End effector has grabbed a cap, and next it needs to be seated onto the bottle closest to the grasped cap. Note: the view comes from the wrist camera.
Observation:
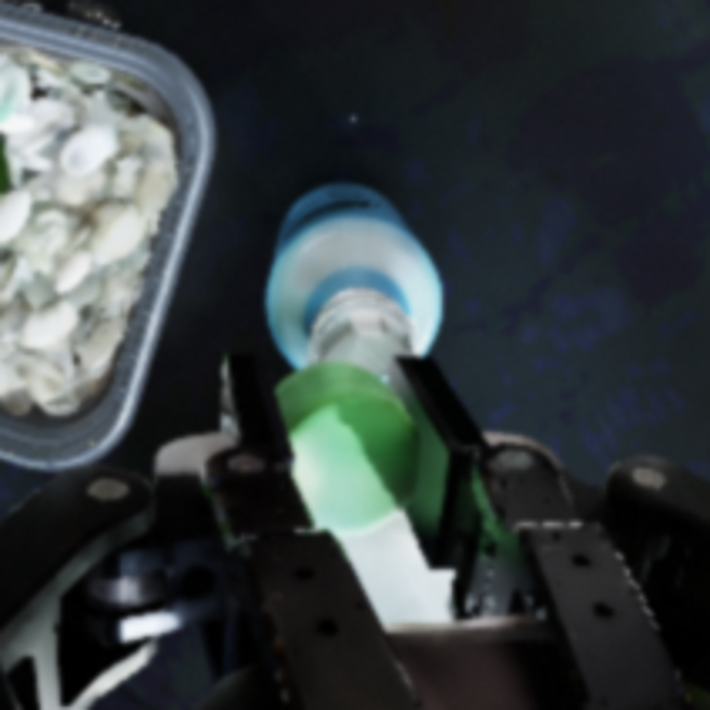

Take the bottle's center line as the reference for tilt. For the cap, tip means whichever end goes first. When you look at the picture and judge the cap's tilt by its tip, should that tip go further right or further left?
The tip should go further right.
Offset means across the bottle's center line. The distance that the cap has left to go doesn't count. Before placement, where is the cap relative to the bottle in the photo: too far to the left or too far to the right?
It's too far to the left.
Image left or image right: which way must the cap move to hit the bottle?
Image right
